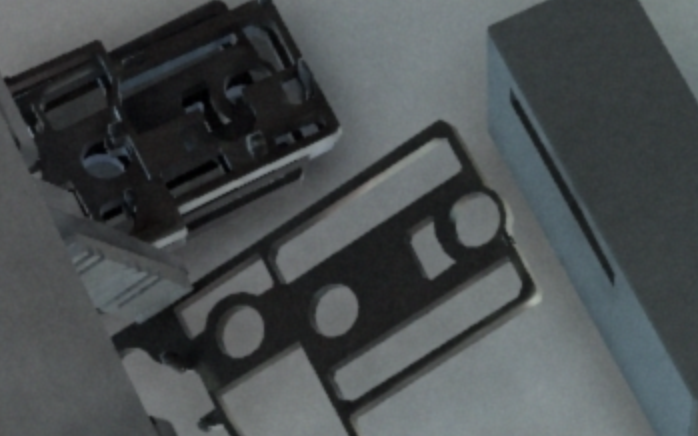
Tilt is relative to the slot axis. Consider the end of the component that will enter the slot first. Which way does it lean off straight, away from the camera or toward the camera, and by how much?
Toward the camera, 22°
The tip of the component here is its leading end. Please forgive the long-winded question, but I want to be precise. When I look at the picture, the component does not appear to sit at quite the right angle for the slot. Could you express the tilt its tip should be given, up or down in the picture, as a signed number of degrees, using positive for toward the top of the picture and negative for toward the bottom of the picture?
-8°
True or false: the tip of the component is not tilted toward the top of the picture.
False
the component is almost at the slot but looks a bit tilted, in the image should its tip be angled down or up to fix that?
its tip should be angled down.
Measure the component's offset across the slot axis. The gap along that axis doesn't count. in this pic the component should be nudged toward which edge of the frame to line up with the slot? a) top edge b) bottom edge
b
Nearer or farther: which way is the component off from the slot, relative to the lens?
Nearer
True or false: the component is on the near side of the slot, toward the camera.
True
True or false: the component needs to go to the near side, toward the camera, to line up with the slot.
False
